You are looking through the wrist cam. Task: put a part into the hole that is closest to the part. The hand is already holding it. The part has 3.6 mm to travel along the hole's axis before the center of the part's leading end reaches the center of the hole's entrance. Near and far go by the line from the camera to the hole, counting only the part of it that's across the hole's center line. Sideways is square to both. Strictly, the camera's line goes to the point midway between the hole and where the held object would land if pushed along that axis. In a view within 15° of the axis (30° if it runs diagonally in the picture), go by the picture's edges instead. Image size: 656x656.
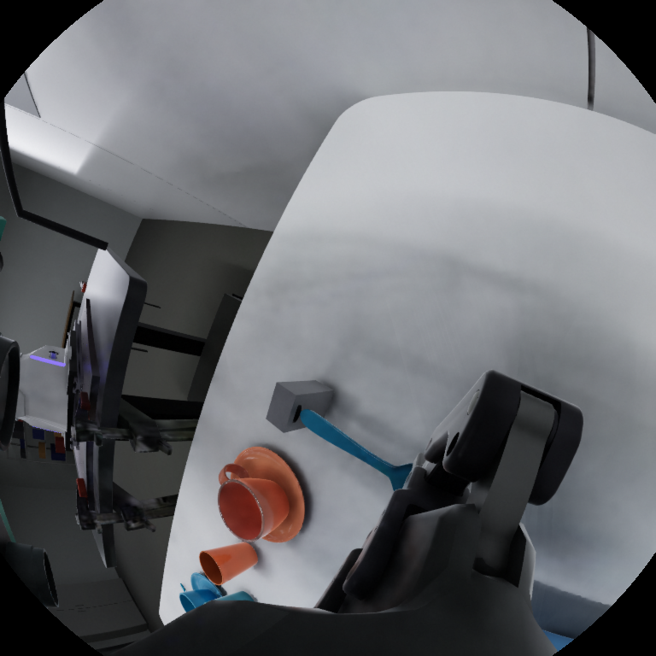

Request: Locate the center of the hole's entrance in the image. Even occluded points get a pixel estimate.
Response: (297, 413)
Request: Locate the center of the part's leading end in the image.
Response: (301, 412)
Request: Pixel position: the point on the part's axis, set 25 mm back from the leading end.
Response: (329, 431)
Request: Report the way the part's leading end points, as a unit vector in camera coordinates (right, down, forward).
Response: [-0.76, -0.31, 0.56]
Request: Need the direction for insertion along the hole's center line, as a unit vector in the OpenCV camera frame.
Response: [-0.75, -0.31, 0.58]
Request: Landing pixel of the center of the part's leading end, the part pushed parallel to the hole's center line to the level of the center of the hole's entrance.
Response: (297, 410)
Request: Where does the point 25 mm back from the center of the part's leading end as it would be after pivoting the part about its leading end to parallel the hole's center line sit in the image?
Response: (329, 431)
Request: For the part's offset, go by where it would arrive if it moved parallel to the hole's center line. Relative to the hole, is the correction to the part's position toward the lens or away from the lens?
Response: Away from the lens
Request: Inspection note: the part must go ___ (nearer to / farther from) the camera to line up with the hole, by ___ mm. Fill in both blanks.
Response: Farther from, 3 mm
